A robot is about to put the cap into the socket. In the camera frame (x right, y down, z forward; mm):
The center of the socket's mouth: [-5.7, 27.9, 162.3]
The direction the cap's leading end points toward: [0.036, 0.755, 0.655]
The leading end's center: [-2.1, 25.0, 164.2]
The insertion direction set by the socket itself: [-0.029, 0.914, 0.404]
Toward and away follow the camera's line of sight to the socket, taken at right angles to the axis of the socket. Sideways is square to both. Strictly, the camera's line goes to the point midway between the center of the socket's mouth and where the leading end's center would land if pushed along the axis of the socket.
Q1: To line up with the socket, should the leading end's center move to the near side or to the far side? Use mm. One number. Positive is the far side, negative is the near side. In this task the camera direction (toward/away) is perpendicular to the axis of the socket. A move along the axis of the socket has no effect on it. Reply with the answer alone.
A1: -3

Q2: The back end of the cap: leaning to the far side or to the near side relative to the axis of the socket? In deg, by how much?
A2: 17 deg to the near side

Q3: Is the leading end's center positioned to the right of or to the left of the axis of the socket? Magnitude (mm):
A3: 4 mm right

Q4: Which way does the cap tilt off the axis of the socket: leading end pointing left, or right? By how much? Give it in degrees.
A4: 4 deg right
